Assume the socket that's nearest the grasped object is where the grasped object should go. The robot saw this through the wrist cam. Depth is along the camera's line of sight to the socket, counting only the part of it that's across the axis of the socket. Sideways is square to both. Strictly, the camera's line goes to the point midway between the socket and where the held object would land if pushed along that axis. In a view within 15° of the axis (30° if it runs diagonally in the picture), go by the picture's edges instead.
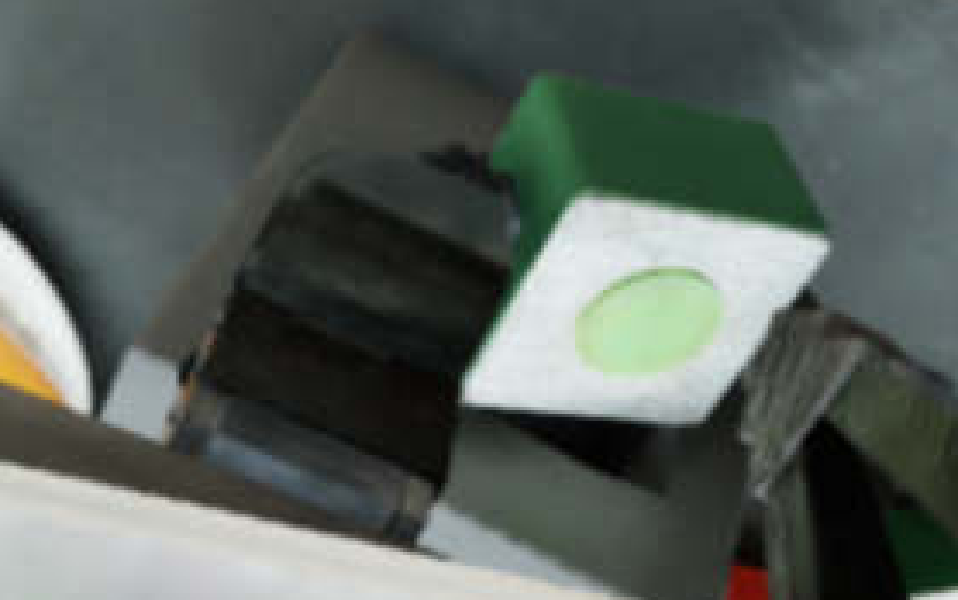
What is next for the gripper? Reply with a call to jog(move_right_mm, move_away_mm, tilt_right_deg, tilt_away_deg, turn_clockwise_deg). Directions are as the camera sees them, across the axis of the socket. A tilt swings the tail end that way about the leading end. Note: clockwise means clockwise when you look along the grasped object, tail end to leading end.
jog(-0.2, 0.1, 0, -1, 30)
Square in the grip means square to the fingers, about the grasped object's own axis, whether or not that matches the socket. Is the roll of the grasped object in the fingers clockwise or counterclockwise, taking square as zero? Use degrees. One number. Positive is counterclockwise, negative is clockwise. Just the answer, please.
23
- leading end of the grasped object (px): (559, 354)
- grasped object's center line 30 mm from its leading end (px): (662, 195)
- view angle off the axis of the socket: 49°
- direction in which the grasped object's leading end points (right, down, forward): [-0.43, 0.72, 0.55]
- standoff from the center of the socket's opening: 4 mm
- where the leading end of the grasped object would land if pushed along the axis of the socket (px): (548, 371)
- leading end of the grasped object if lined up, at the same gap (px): (558, 353)
